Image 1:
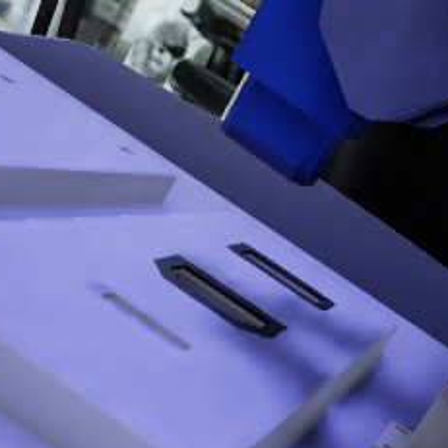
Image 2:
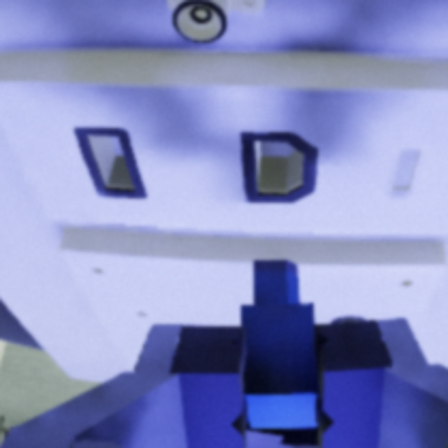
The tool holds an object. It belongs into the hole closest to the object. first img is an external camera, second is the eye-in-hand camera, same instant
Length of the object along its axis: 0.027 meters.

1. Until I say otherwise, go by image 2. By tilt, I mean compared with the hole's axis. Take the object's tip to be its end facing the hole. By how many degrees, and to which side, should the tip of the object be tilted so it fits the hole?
4° to the right
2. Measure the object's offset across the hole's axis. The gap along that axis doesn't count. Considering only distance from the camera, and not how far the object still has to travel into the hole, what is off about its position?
It is too far from the camera
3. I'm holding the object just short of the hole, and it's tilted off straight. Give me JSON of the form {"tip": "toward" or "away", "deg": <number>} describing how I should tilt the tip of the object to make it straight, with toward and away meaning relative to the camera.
{"tip": "toward", "deg": 2}
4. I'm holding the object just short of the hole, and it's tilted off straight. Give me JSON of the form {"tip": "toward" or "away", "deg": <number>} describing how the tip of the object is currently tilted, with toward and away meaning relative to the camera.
{"tip": "away", "deg": 2}
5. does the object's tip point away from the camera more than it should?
yes
